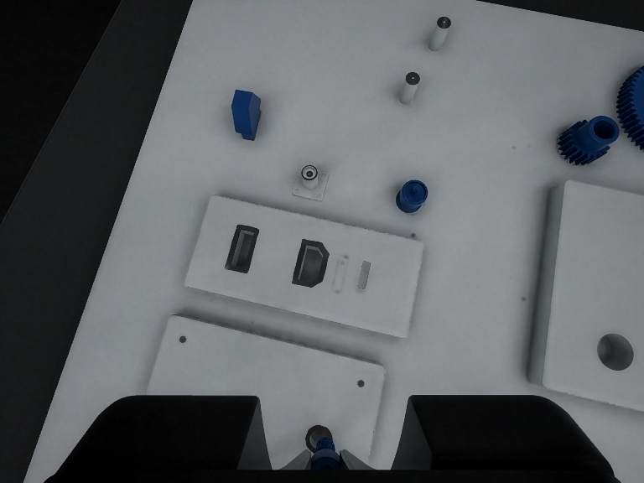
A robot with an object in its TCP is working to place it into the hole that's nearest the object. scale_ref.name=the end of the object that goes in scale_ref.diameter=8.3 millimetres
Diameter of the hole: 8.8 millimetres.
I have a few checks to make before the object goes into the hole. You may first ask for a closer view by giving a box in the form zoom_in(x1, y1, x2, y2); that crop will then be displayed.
zoom_in(290, 383, 390, 483)
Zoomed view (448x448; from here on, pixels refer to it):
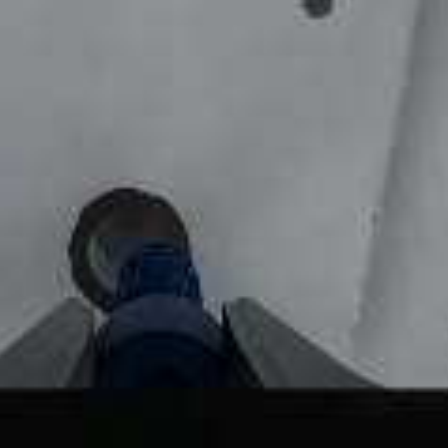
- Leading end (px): (158, 285)
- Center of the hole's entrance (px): (130, 253)
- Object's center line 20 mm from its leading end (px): (161, 370)
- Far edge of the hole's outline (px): (128, 299)
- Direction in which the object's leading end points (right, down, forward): [0.00, 0.19, 0.98]
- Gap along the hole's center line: 10 mm
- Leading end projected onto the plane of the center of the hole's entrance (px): (158, 252)
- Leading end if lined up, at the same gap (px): (128, 287)

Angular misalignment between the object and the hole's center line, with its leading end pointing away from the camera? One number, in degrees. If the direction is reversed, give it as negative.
0
